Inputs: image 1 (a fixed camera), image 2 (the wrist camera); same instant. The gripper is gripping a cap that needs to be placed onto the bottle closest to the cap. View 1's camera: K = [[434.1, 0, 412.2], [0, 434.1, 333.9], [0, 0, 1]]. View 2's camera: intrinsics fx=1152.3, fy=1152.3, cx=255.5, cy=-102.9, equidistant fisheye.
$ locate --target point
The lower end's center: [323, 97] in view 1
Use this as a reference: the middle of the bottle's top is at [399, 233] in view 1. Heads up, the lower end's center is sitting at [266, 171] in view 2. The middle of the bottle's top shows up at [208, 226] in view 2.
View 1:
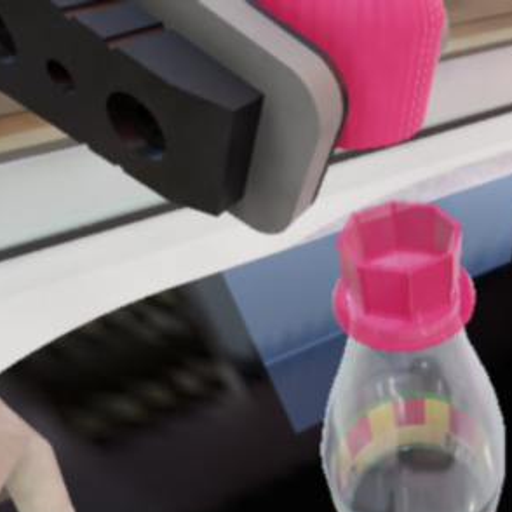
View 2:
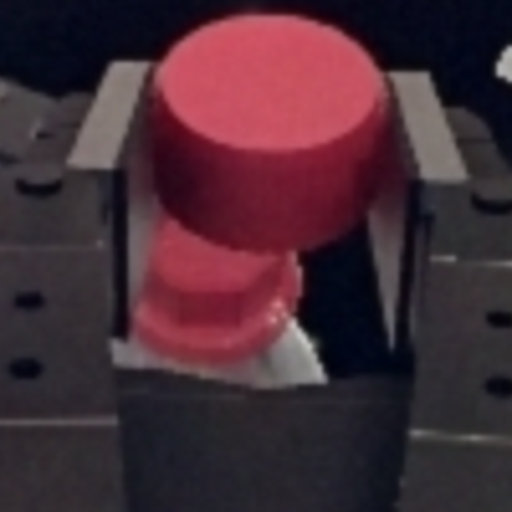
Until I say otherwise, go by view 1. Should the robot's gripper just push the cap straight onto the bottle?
Not yet. Tilt the cap's tail end 12° left and 2° away from the camera, pivoting on its lower end. Move the cap 9.9 mm right and 2.5 mm away from the camera. Then guide it straight on.
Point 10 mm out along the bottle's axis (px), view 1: [396, 186]
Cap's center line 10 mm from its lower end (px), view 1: [325, 16]
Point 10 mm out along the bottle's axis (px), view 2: [211, 190]
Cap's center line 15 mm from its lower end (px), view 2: [269, 84]
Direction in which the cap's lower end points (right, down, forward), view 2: [-0.02, 0.87, 0.50]
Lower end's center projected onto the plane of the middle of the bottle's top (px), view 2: [251, 270]
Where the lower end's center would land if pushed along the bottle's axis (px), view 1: [349, 246]
